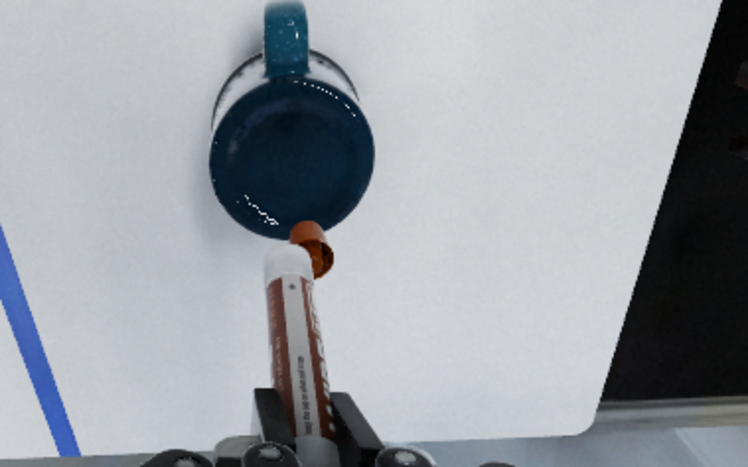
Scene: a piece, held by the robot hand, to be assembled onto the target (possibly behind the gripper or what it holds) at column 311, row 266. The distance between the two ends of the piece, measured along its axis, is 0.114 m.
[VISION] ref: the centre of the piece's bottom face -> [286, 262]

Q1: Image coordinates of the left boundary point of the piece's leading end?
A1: [262, 265]
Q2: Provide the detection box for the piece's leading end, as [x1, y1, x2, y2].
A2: [262, 243, 310, 280]
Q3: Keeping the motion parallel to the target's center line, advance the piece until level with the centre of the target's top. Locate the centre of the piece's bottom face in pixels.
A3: [285, 250]
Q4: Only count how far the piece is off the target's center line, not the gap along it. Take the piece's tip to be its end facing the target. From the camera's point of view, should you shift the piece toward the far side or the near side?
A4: The far side
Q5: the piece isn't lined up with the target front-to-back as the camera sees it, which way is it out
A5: forward, toward the camera
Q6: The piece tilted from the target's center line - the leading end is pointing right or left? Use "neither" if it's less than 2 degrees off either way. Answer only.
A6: neither
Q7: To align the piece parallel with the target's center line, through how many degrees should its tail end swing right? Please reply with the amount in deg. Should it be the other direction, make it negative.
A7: -0.2
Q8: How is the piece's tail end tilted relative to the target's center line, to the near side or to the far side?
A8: Far side
